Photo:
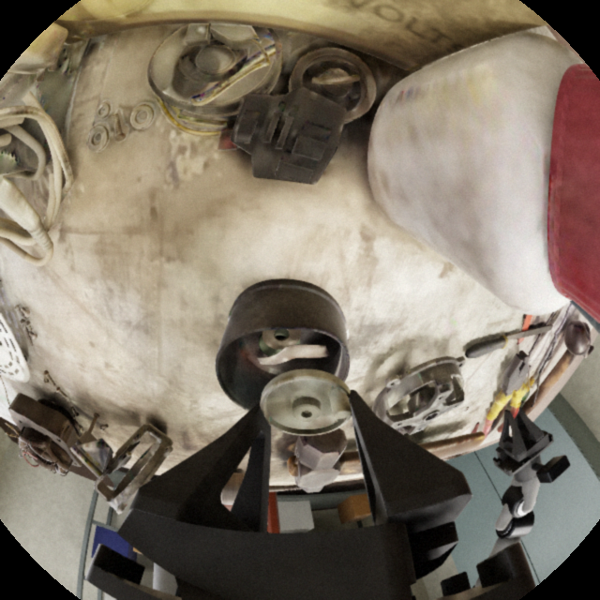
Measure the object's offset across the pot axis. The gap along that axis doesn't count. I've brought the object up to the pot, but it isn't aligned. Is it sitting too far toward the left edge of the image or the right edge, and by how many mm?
The right edge, 10 mm
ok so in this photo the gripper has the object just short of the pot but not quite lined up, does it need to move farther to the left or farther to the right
farther to the left
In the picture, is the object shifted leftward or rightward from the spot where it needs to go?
It's shifted rightward.
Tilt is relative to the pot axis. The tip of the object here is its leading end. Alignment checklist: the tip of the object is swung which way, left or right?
right
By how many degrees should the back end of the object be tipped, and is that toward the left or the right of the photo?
10°, toward the right.
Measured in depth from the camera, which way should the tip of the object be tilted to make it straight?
Toward the camera
